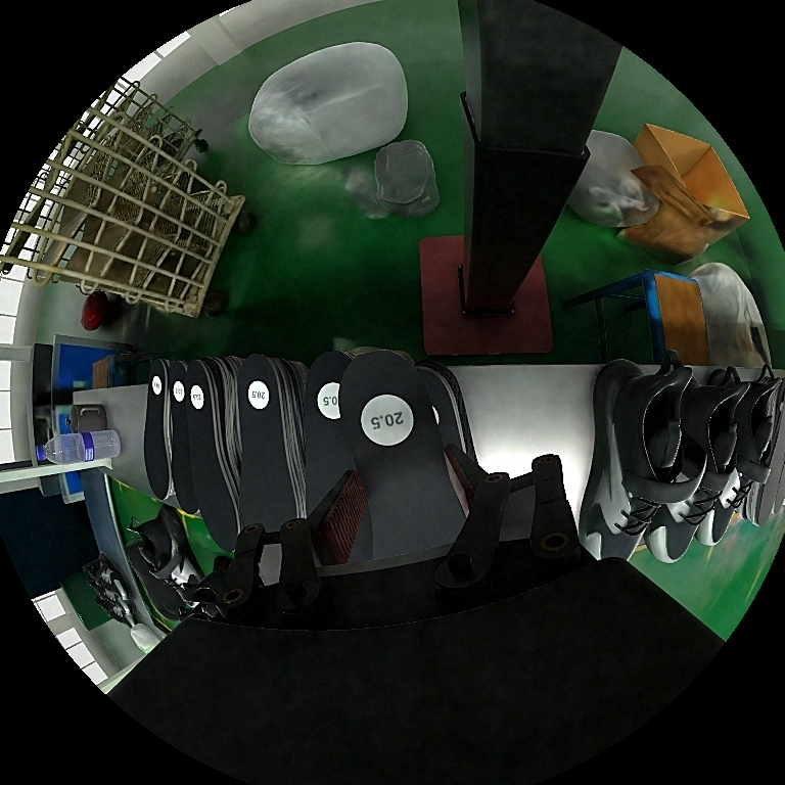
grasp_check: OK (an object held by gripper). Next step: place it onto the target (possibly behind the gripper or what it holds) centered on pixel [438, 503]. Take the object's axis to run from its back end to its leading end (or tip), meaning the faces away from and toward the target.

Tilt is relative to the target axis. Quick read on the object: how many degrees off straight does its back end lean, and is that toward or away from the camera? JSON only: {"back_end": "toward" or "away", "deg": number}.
{"back_end": "away", "deg": 9}

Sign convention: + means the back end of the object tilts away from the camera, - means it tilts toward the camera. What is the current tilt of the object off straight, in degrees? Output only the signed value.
+9

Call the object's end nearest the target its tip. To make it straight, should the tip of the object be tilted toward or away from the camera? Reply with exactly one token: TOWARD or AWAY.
AWAY

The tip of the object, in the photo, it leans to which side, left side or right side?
left

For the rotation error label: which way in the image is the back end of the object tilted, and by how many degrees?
Right, 14°

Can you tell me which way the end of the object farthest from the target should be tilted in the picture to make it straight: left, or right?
Left

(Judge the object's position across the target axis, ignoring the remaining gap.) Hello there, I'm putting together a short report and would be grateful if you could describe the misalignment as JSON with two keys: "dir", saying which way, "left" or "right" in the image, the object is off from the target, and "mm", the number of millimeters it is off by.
{"dir": "left", "mm": 12.2}

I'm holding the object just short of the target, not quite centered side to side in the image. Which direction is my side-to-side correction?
Rightward.

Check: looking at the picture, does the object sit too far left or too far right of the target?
Too far left

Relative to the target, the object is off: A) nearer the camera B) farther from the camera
A

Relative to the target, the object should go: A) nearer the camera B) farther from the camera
B
